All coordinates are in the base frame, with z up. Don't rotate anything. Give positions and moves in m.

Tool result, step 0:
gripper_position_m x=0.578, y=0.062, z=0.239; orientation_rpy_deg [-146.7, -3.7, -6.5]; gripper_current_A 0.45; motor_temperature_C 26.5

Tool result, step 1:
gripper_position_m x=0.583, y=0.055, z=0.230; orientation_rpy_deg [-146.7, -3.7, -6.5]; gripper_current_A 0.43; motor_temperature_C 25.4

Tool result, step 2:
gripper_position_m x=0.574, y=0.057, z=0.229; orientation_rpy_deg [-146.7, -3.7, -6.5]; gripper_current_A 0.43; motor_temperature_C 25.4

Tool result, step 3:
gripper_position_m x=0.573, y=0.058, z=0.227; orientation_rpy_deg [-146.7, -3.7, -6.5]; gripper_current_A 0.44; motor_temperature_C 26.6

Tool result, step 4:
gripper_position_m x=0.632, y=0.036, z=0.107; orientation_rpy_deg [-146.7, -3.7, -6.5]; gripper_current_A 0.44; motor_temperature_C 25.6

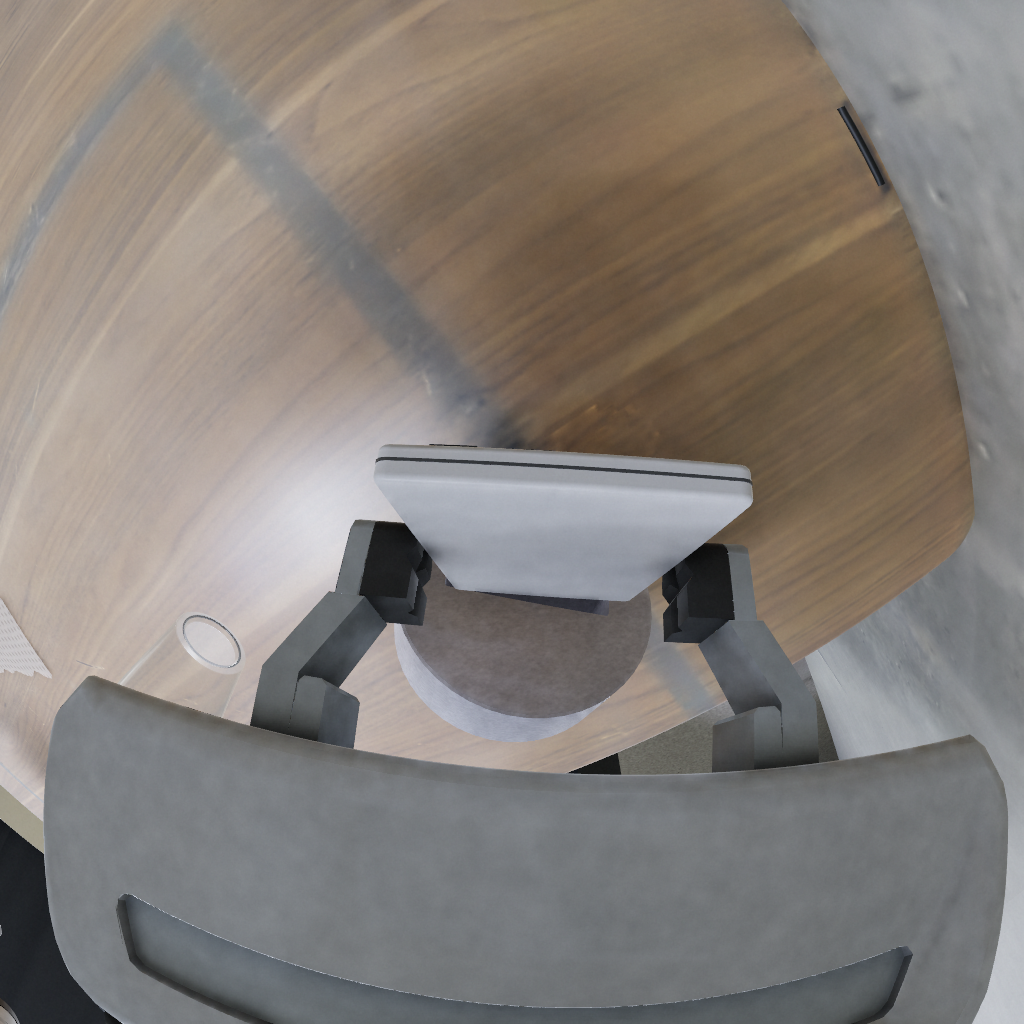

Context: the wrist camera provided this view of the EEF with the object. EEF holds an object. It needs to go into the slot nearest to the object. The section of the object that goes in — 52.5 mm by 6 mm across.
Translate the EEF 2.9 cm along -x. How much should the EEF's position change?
x=-0.029, y=0.000, z=0.000
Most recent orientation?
[-146.7, -3.7, -6.5]
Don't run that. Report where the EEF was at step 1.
x=0.583, y=0.055, z=0.230
